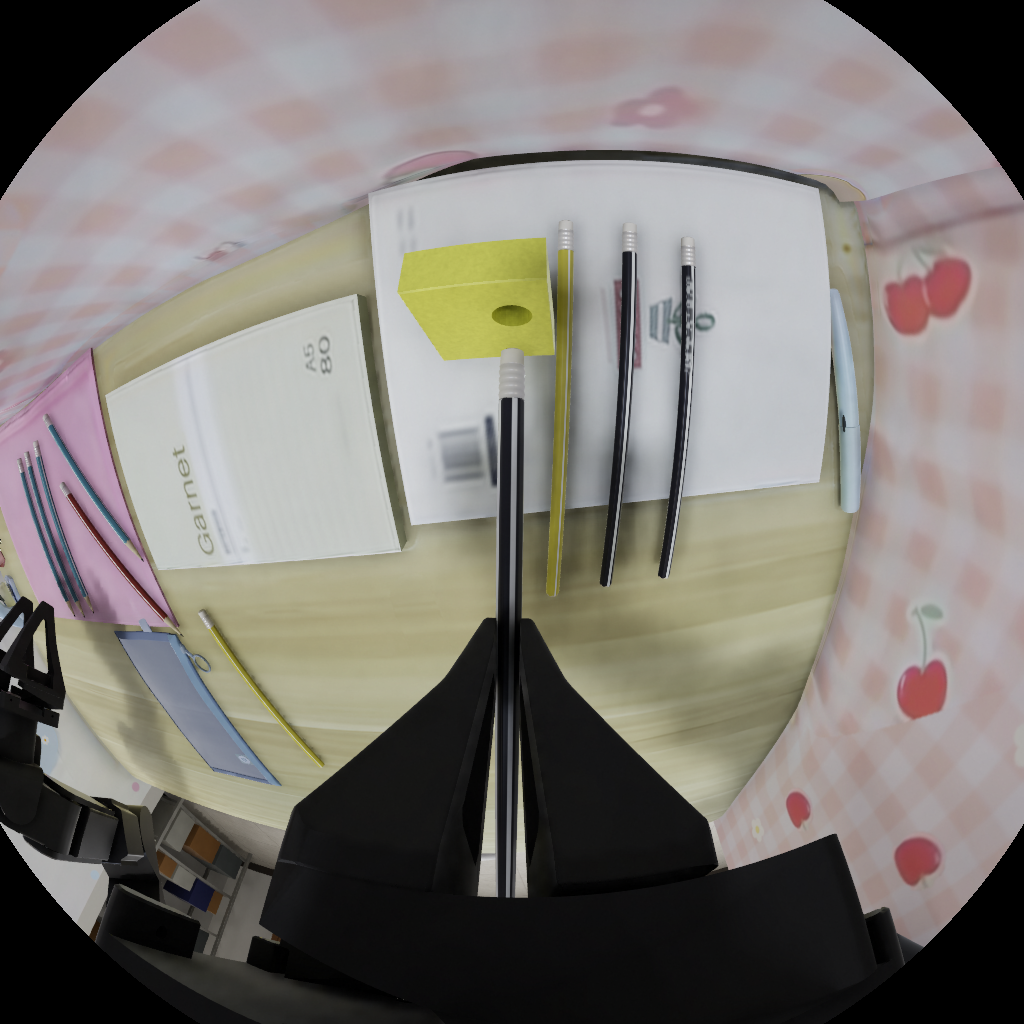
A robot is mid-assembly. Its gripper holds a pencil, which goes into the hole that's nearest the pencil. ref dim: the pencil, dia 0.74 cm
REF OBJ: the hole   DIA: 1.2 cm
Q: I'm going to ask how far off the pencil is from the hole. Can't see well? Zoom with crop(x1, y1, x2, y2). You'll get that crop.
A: crop(430, 270, 640, 480)
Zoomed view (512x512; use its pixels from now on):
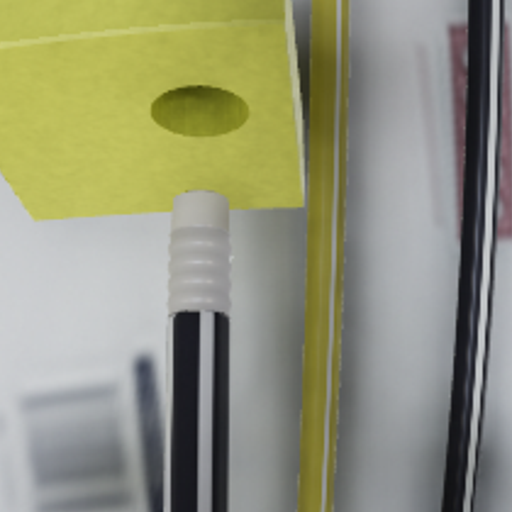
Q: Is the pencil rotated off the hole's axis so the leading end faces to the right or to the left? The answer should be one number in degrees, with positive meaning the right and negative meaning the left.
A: -0.4
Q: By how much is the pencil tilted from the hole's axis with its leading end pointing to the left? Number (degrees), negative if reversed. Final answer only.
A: +0.4
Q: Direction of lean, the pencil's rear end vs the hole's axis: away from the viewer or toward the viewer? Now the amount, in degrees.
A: 3.8 degrees away
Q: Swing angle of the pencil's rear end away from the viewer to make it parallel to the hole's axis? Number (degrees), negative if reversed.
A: -3.8
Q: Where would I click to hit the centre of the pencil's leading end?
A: [200, 197]
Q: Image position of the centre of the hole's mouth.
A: [199, 112]
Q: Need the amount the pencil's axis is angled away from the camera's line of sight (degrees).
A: 66.1
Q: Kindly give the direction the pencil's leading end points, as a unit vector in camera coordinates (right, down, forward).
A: [0.01, -1.00, 0.03]
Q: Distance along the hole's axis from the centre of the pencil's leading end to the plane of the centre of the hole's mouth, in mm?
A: 11.9 mm
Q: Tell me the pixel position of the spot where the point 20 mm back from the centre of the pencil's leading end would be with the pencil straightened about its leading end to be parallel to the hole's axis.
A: [197, 356]
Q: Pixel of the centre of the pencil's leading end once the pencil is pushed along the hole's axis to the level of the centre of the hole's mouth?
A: [202, 113]
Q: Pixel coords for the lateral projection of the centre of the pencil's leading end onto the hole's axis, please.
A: [197, 196]
